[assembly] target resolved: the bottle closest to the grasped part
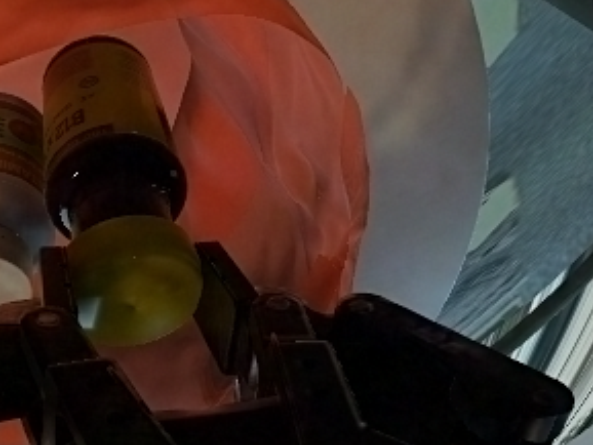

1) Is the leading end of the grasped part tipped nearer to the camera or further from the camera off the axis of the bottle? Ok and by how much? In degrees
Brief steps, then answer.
If it were straight, the grasped part would be seen about 48° from end-on
It's seen about 47° from end-on
Its tail end leans 48 - 47 = 1° nearer to the camera, so its leading end points further from the camera
Answer: Further, 1°
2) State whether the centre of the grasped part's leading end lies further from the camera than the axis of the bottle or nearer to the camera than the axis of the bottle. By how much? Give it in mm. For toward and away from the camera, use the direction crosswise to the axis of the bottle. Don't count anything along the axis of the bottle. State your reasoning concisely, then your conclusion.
Leading end at [126, 267], bottle at [125, 251]
Gap along the axis ≈ 13.0 mm
Pushed straight on, it lands at [121, 235]
Its miss has a component of 16.3 px nearer to the camera
Scale that way ≈ 2.26 px/mm
Offset = 16.3 / 2.26 = 7.2 mm
Answer: Nearer, 7.2 mm
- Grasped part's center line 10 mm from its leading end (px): [132, 293]
